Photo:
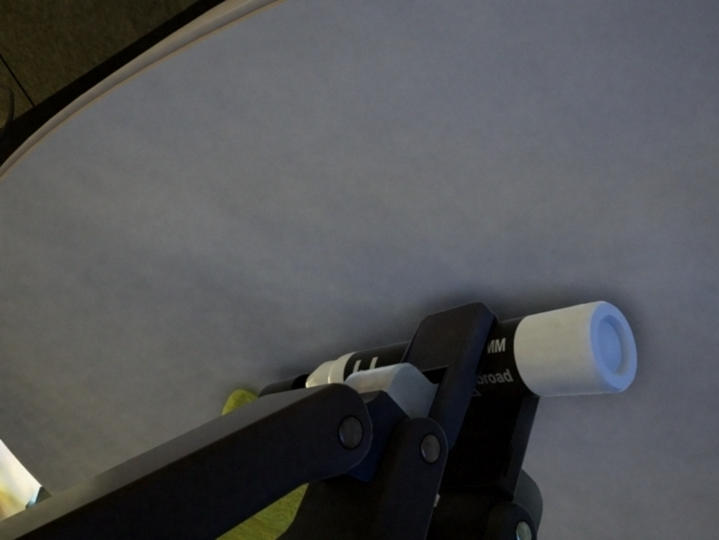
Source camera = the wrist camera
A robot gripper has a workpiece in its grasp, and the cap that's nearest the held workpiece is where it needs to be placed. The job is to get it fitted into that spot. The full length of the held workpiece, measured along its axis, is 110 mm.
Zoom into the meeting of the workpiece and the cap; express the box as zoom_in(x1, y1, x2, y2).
zoom_in(260, 340, 360, 440)
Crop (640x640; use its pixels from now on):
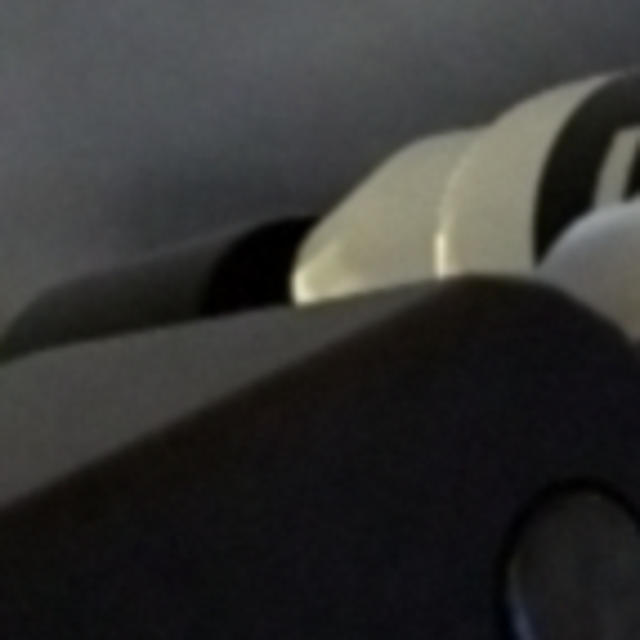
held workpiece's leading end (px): (355, 286)
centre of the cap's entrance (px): (313, 351)
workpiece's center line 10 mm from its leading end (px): (459, 272)
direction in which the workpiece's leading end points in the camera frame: [-0.61, 0.23, 0.76]
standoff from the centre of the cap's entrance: 2.3 mm
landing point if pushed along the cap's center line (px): (333, 295)
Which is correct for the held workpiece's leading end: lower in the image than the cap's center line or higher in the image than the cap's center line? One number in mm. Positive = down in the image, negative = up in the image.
-2.4
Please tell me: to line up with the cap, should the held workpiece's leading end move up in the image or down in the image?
down
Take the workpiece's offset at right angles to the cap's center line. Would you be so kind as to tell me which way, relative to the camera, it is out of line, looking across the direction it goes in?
Away from the camera
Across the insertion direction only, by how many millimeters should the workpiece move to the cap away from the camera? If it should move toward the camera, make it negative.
-2.5 mm
